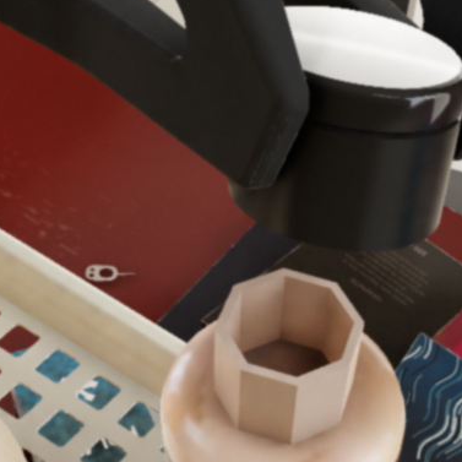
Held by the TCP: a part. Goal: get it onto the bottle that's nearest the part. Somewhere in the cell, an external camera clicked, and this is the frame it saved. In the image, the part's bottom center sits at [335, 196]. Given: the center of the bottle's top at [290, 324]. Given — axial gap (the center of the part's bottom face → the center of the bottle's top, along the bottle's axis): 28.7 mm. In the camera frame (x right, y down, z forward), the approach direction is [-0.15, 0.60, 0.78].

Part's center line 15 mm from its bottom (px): [355, 80]
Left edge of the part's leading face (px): [228, 177]
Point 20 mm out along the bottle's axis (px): [300, 229]
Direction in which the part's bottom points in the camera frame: [-0.19, 0.81, 0.56]
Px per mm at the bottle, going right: 6.9
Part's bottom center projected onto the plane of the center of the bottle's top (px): [316, 337]
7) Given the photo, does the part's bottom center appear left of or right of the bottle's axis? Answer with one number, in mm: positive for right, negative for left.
4.0
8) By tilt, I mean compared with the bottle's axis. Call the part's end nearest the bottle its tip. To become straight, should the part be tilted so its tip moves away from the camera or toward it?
It should be tilted so its tip moves away from the camera.
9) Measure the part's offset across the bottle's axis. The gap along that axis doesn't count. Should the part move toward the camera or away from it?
away
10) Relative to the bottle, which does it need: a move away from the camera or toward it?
away
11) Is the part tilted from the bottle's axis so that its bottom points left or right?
Left
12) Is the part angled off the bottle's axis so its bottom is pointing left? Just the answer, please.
Yes
